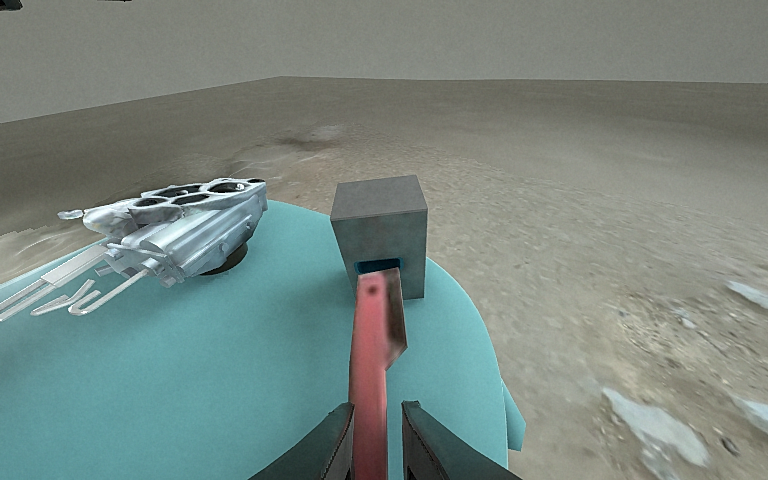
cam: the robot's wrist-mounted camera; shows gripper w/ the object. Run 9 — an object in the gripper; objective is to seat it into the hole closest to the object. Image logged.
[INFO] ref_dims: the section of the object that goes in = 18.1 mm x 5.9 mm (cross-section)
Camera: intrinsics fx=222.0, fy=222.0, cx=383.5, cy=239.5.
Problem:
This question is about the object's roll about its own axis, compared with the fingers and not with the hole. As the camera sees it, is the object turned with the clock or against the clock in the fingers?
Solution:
against
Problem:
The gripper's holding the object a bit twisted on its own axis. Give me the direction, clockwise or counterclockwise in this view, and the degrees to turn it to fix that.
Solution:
Clockwise, 13°
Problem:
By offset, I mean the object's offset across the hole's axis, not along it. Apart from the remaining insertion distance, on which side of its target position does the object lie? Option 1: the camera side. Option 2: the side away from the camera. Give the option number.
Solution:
1
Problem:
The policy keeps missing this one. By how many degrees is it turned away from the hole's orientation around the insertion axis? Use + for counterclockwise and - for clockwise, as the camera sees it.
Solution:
6°
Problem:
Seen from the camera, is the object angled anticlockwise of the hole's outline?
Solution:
Yes
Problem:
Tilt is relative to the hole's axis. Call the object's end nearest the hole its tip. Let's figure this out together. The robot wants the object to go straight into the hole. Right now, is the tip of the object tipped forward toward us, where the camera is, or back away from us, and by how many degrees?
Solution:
Forward toward us, 7 degrees.
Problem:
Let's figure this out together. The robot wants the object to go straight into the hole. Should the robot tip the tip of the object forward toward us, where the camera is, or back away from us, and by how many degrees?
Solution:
Back away from us, 7 degrees.
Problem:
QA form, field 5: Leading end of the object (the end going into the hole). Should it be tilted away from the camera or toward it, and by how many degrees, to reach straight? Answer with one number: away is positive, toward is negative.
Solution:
7°
